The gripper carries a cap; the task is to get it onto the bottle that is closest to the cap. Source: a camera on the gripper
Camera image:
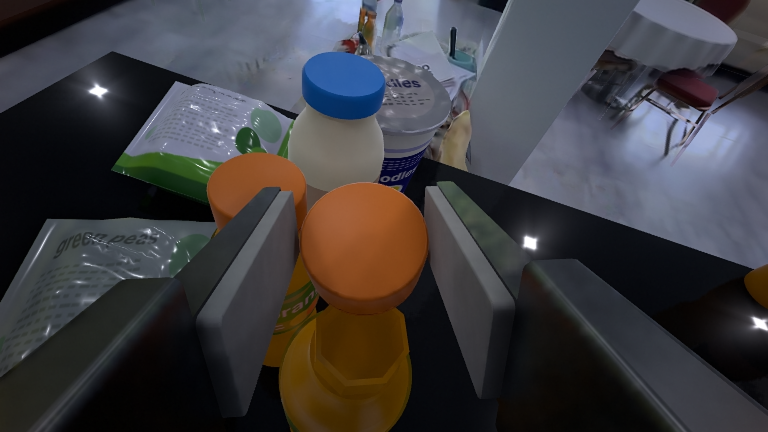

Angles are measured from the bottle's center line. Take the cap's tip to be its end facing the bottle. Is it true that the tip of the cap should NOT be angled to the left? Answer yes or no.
no
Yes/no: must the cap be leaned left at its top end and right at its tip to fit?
no
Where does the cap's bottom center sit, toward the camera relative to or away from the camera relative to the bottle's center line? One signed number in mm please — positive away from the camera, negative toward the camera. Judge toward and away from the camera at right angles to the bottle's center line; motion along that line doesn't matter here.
18.1
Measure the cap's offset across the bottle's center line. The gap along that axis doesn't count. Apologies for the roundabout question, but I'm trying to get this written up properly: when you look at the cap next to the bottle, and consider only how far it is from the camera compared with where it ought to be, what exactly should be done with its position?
Move it closer to the camera
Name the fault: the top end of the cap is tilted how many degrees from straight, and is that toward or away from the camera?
13 degrees toward the camera
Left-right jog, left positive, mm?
-6.2 mm
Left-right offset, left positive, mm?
6.2 mm
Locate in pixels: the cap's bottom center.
(365, 259)
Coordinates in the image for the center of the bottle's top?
(362, 334)
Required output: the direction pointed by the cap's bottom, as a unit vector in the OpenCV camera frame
[-0.04, 0.45, 0.89]
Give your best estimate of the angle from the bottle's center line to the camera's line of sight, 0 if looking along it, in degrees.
19°
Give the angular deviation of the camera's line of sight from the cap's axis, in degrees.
19°
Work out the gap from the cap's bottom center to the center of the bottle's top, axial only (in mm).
7.7 mm
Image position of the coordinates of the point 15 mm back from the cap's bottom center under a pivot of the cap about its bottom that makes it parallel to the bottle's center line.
(373, 230)
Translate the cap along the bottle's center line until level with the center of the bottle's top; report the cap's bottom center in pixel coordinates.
(361, 271)
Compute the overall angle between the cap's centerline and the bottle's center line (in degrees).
14°
